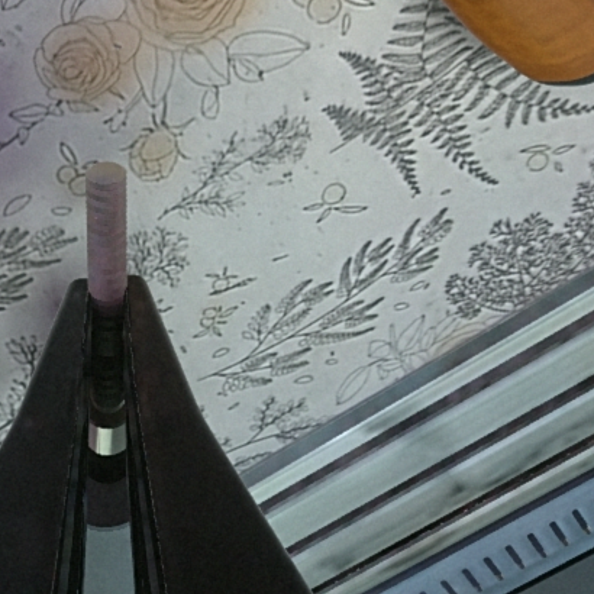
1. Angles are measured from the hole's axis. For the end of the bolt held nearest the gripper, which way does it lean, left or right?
right
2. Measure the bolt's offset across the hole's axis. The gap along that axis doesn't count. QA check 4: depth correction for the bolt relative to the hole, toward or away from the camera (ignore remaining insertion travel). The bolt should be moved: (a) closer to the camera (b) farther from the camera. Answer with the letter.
b
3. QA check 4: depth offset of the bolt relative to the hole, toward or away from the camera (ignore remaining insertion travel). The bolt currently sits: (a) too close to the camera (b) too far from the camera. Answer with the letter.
a
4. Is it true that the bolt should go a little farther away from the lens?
Yes
